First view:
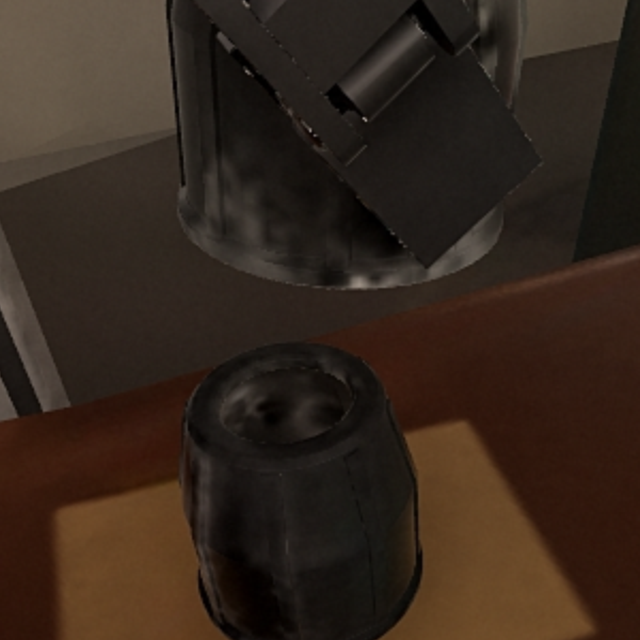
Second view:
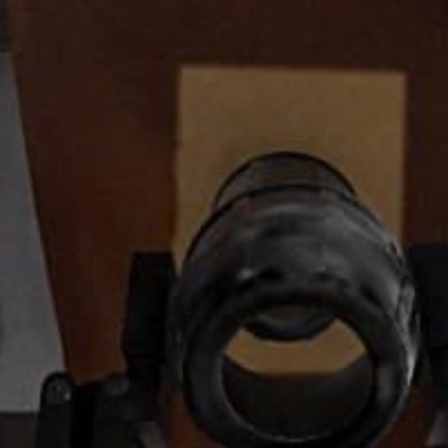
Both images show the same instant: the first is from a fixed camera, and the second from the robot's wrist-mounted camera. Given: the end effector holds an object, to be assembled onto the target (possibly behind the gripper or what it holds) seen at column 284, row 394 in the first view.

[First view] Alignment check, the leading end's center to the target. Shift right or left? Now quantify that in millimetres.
12.3 mm left

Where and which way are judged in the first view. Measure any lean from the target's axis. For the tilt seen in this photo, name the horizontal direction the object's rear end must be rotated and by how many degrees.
Left, 6°
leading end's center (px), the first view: (341, 210)
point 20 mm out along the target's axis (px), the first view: (269, 294)
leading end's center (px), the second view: (293, 292)
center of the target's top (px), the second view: (284, 284)
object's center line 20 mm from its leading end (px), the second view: (294, 324)
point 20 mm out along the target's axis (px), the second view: (283, 318)
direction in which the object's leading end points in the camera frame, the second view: [-0.04, -0.08, 1.00]
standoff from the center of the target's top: 32.7 mm
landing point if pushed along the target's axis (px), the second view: (294, 238)
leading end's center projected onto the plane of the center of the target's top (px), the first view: (355, 386)

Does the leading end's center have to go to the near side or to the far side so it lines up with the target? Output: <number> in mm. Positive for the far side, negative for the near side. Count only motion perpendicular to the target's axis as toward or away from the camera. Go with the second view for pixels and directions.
12.1

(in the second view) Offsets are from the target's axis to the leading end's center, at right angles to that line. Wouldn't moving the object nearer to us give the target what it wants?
No
